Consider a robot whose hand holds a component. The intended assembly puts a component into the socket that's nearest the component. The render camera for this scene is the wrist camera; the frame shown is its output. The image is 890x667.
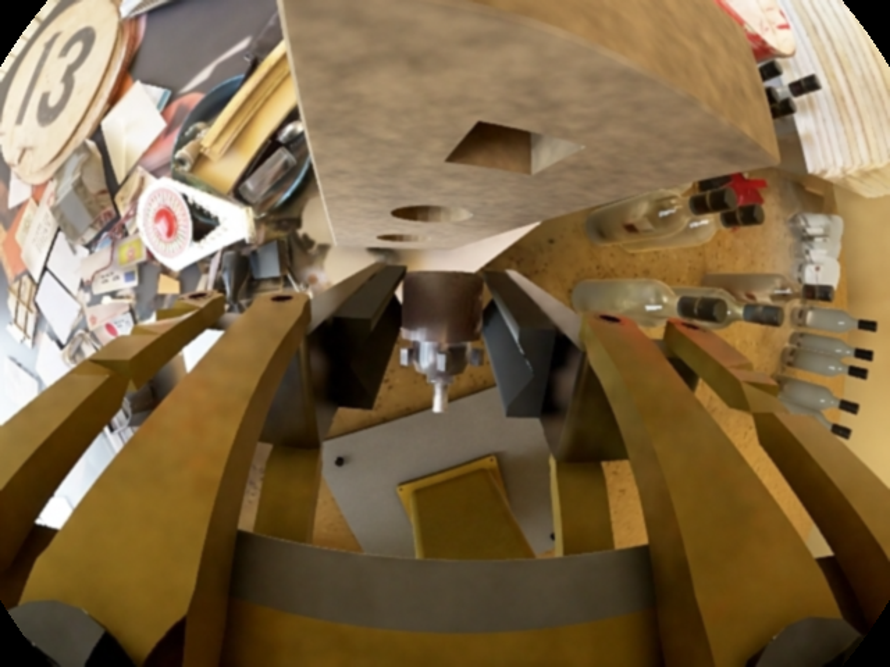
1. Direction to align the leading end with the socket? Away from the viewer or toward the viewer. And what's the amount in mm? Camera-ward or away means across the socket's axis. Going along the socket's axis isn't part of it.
Can't tell exactly from this view: somewhere between 8 mm toward and 3 mm away. A closer look or another angle would help.
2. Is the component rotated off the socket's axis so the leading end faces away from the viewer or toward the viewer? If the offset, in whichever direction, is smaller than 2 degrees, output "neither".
neither
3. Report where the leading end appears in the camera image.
[443, 273]
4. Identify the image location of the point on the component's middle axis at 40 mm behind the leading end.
[440, 382]
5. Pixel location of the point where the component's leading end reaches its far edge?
[442, 275]
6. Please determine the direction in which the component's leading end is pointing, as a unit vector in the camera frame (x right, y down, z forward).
[0.02, -0.99, -0.10]
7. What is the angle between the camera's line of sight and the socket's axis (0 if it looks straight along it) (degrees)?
78 degrees
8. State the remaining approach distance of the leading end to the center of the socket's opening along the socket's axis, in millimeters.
21 mm
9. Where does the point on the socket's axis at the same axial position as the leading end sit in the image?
[429, 272]
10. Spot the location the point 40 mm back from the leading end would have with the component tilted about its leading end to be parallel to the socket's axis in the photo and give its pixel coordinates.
[440, 382]
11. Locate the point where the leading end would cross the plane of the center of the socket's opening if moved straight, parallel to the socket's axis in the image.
[444, 214]
